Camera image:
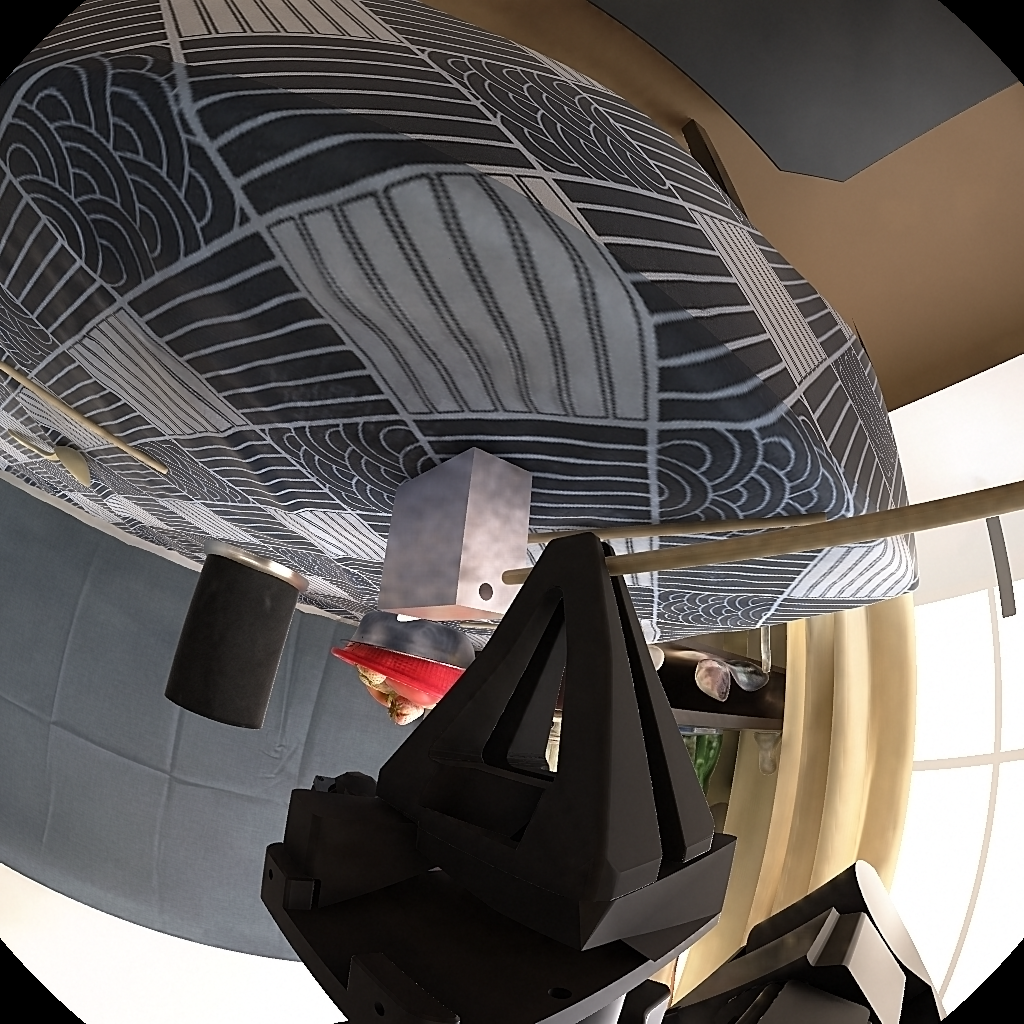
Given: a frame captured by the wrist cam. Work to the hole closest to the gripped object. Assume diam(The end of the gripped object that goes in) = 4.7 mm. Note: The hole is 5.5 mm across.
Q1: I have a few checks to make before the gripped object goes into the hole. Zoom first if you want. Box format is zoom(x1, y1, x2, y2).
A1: zoom(440, 540, 540, 640)
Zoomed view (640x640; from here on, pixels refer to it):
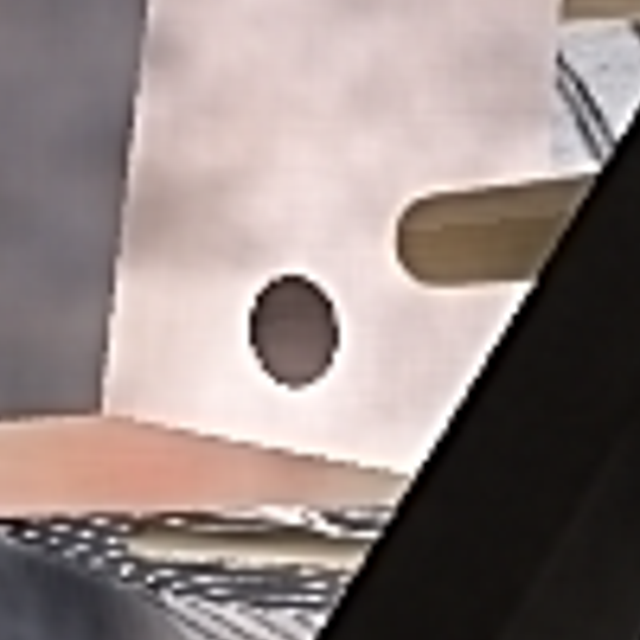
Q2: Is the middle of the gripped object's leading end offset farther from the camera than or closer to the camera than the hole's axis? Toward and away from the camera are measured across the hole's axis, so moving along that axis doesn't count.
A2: farther
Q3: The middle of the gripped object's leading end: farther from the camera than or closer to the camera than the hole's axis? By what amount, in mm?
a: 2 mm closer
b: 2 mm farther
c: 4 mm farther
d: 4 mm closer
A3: b
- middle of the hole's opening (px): (294,331)
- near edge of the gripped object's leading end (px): (386,246)
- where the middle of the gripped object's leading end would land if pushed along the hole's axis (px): (317,257)
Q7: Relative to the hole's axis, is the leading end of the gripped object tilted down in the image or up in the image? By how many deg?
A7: 2° up
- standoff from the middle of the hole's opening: 8 mm
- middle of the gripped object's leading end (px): (421,242)
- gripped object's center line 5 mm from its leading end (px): (496,234)
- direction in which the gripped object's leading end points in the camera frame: [-0.68, 0.17, 0.72]
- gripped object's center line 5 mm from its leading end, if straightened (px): (494,231)
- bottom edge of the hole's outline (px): (302,388)
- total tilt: 2°
